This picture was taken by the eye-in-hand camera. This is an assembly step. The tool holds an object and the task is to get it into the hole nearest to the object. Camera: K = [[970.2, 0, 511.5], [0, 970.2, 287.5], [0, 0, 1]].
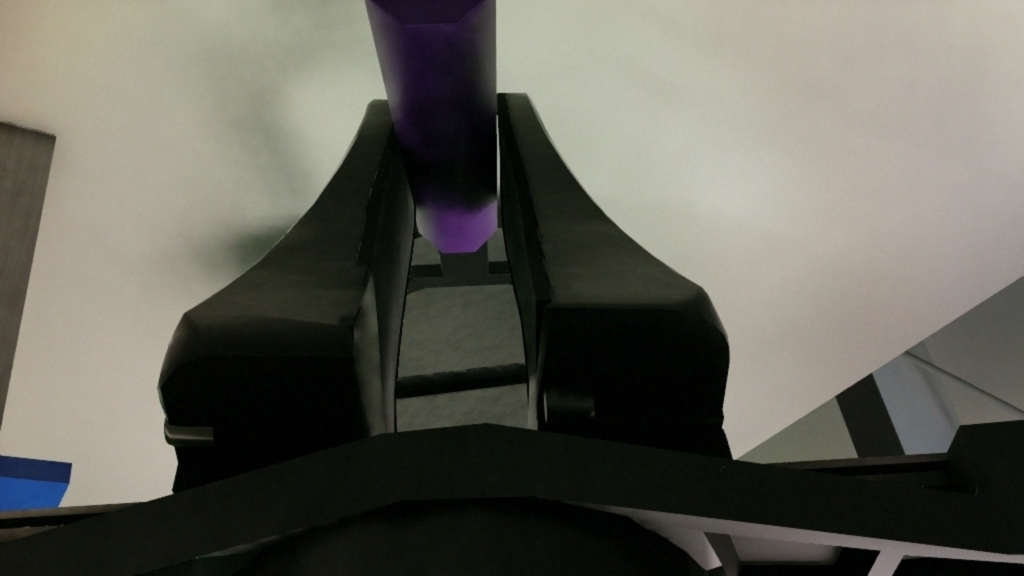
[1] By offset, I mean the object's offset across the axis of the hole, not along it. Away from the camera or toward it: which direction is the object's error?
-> Away from the camera.
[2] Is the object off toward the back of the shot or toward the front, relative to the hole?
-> Toward the back
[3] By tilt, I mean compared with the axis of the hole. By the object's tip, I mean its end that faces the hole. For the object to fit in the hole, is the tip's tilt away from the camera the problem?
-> Yes
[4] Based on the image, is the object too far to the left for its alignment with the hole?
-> Yes
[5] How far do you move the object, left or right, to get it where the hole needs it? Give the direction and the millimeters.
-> 1.1 mm right
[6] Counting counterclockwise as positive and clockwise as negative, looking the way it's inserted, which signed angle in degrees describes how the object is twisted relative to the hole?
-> -5°
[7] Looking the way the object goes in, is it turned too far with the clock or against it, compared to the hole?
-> With it
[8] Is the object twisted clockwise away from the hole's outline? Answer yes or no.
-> Yes
